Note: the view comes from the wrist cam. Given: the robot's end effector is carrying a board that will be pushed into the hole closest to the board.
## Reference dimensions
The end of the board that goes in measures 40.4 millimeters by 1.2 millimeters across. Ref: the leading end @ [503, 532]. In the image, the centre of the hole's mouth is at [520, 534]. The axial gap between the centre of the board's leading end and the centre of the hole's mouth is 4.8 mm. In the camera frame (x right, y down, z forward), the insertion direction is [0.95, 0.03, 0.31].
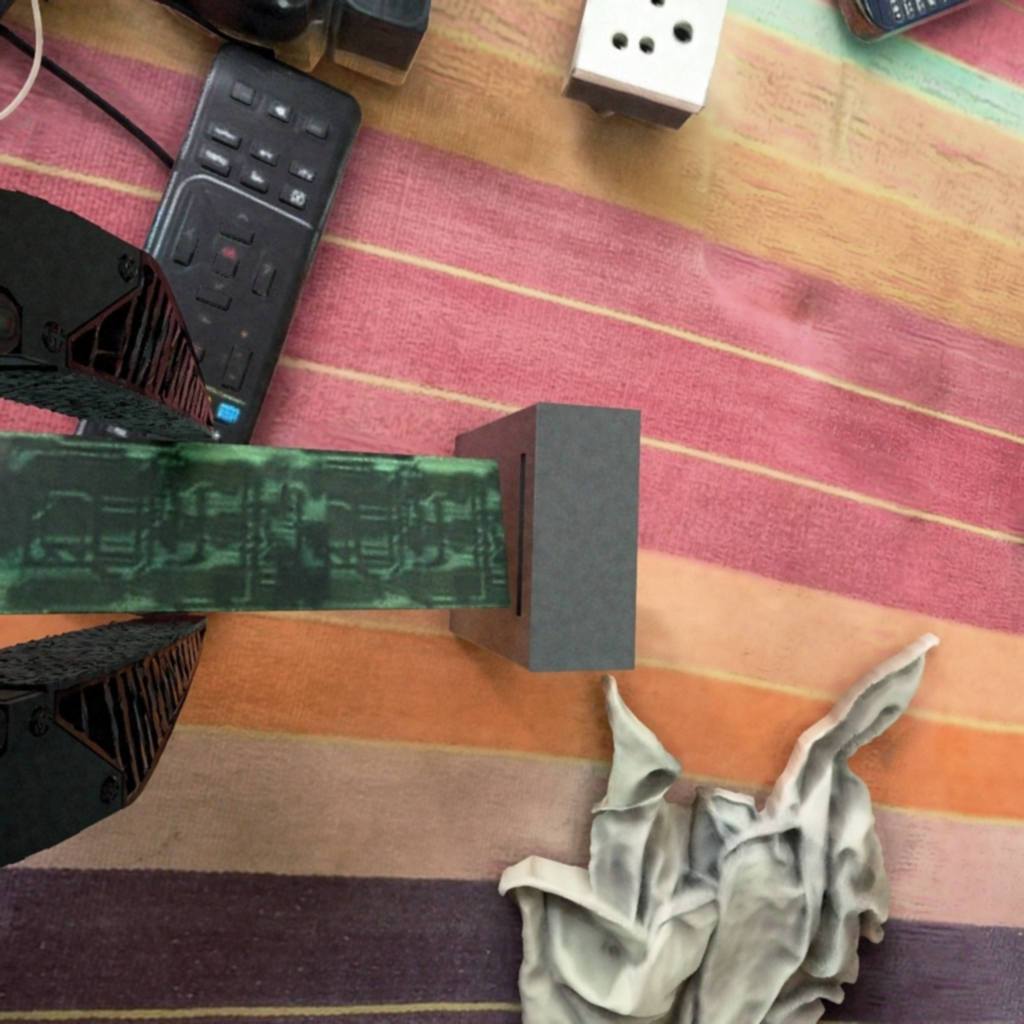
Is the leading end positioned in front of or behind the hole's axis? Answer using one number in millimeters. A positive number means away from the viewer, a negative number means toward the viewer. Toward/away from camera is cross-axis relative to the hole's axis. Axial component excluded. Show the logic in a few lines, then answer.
Leading end at [503, 532], hole at [520, 534]
Gap along the axis ≈ 4.8 mm
Pushed straight in, it lands at [521, 532]
Its miss has a component of 0.1 px toward the viewer
Scale that way ≈ 1.21 px/mm
Offset = 0.1 / 1.21 = 0.1 mm
So: -0.1

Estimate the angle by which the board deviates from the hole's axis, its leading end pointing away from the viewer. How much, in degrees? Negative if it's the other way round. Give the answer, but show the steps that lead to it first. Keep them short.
If it were straight, the board would be seen about 73° from end-on
It's seen about 68° from end-on
Its rear end leans 73 - 68 = 5° toward the viewer, so its leading end points away from the viewer
So: 5

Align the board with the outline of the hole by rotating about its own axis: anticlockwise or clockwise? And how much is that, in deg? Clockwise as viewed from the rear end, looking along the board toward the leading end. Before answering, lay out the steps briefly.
Across its leading end, its midline runs from [497, 460] to [510, 607]
Matched to the hole, that would run from [505, 455] to [502, 609]
So it's rolled about 17° anticlockwise
So: 17° clockwise

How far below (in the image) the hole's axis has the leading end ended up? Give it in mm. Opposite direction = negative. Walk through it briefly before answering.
Leading end at [503, 532], hole at [520, 534]
Gap along the axis ≈ 4.8 mm
Pushed straight in, it lands at [521, 532]
Its miss has a component of 1.7 px toward the top of the picture
Scale that way ≈ 3.79 px/mm
Offset = 1.7 / 3.79 = 0.4 mm
So: -0.4

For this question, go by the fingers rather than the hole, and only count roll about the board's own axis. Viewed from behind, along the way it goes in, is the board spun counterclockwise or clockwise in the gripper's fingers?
counterclockwise

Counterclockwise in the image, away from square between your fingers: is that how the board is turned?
Yes
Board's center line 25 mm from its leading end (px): [411, 530]
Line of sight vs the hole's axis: 71°
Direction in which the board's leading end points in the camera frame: [0.92, 0.03, 0.38]
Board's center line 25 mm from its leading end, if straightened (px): [409, 529]
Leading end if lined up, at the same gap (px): [503, 533]
